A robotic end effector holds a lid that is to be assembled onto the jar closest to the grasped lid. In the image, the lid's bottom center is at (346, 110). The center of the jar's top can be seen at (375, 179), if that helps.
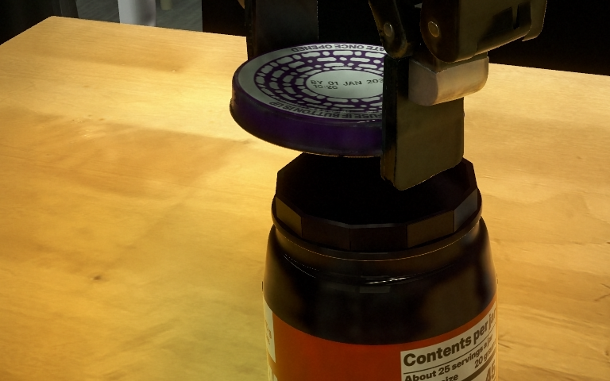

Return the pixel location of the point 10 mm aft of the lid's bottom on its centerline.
(348, 77)
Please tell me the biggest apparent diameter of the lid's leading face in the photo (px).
235
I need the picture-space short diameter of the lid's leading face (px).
87
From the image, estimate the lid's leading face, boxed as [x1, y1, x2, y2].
[230, 70, 464, 157]
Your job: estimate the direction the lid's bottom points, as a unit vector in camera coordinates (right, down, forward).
[-0.03, 0.90, 0.43]
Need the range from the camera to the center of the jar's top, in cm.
38.8 cm
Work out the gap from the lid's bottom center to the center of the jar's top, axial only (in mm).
21.6
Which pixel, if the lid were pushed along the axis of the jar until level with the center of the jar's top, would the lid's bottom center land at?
(350, 178)
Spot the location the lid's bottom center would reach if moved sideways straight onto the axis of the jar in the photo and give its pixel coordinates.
(372, 111)
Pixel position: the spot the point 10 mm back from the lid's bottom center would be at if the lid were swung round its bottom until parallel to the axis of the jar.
(345, 78)
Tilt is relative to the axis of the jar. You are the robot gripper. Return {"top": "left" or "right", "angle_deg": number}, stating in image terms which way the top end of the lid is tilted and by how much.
{"top": "right", "angle_deg": 5.1}
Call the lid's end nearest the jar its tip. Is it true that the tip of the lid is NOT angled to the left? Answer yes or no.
no
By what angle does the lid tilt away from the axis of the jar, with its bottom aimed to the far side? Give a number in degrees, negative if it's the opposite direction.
-2.2
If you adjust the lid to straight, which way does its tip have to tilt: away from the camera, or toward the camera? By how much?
Away from the camera, 2.2 degrees
